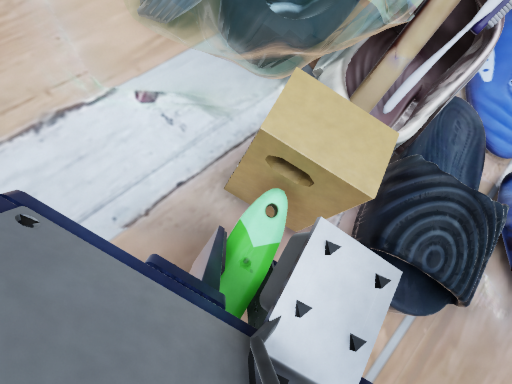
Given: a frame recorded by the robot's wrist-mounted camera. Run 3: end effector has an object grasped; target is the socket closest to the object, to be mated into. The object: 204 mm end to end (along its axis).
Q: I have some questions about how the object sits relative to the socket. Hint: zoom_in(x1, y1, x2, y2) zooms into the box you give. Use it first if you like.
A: zoom_in(180, 150, 370, 340)
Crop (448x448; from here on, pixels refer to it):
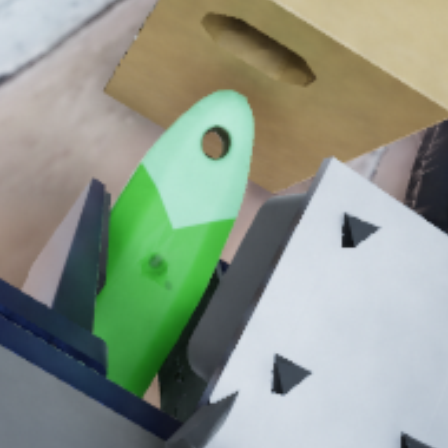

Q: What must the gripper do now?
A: Move the object 0.017 m nearer to the camera. Then guide it straight in.
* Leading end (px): (236,94)
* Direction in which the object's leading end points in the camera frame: [0.45, -0.82, 0.37]
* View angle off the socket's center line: 62°
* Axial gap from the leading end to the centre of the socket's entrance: 0.005 m
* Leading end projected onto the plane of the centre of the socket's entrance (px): (244,79)
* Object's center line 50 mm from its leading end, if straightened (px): (144,272)
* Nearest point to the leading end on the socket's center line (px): (249,66)
